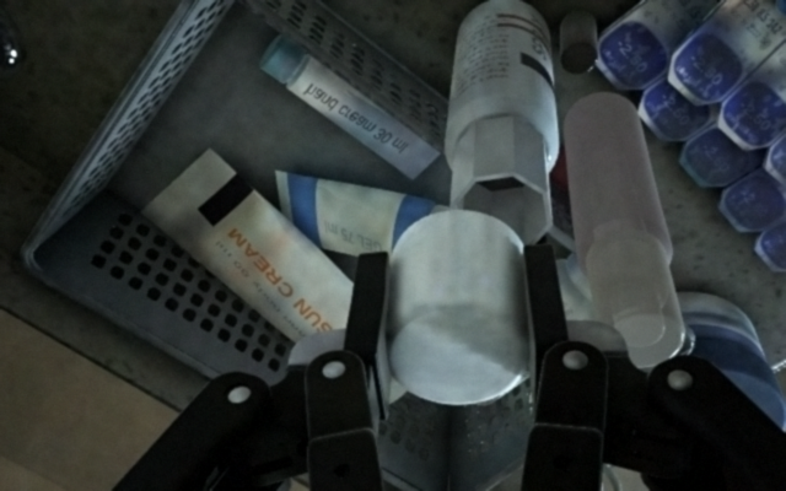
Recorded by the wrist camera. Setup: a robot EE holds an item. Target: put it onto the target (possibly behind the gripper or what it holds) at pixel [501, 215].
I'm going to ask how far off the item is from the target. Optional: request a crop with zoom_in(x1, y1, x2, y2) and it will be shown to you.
zoom_in(260, 120, 600, 460)
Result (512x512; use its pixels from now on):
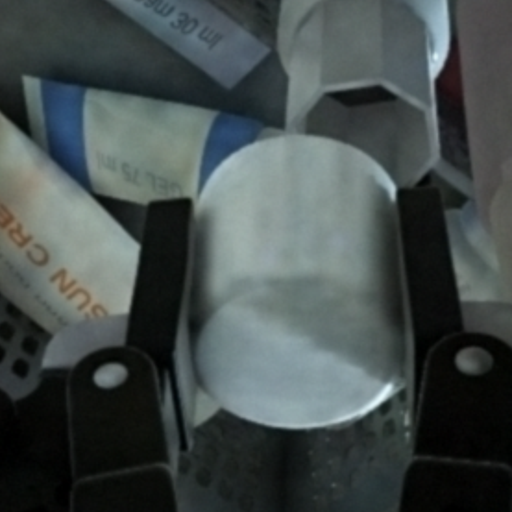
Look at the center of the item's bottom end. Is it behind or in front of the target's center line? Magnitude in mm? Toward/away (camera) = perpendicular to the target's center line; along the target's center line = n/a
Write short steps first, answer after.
Leading end at (299, 213), target at (362, 143)
Gap along the axis ≈ 26.1 mm
Pushed straight on, it lands at (304, 126)
Its miss has a component of 15.3 px toward the viewer
Scale that way ≈ 4.51 px/mm
Offset = 15.3 / 4.51 = 3.4 mm
=> in front, 3.4 mm
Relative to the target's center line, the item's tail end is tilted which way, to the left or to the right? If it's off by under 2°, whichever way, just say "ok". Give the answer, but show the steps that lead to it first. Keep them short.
Leading end at (299, 213)
30 mm back along its center line: (296, 337)
If it were straight, that would be at (292, 335)
The difference has a component of 4.0 px to the right
At about 6.7 px/mm, that's 4.0 / 6.7 = 0.6 mm
Its tail end leans asin(0.6 / 30) = 1° that way, so its leading end points to the left
=> ok
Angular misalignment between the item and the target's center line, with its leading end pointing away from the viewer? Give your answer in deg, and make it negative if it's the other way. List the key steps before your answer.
If it were straight, the item would be seen about 38° from end-on
It's seen about 38° from end-on
Its tail end leans 38 - 38 = 0°
=> 0
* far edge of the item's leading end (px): (298, 289)
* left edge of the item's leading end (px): (198, 211)
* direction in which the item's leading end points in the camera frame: [0.08, -0.60, 0.79]
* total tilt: 1°
